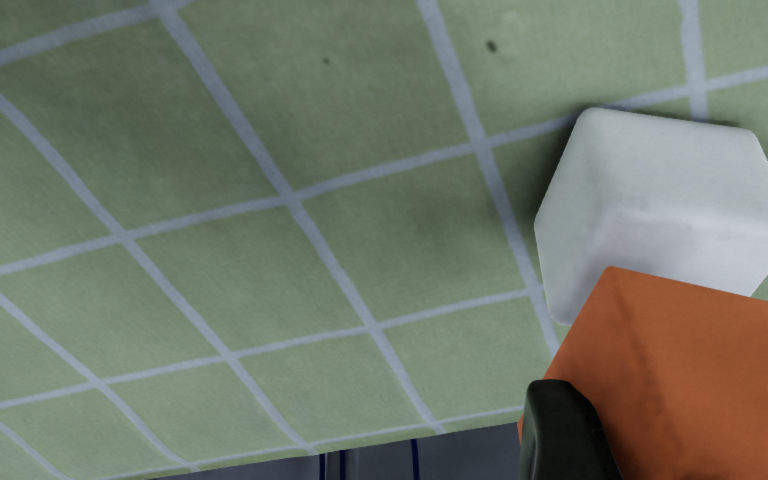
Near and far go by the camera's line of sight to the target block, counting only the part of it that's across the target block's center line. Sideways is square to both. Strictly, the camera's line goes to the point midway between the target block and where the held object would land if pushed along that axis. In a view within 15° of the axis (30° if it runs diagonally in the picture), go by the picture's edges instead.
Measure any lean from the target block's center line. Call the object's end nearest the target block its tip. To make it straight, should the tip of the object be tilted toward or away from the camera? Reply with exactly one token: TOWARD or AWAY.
TOWARD
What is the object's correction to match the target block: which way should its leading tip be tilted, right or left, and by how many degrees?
Right, 5 degrees
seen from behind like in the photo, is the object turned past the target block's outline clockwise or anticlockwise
clockwise
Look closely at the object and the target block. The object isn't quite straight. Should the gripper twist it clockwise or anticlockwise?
anticlockwise
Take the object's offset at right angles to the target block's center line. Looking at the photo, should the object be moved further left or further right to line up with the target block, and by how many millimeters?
Further right, 4.7 mm
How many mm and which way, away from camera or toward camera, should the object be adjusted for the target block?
4.4 mm away from the camera.
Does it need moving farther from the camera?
Yes.
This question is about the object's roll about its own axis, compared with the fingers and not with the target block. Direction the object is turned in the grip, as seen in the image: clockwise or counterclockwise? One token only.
clockwise
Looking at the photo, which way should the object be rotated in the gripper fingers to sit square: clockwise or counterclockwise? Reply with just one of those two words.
counterclockwise
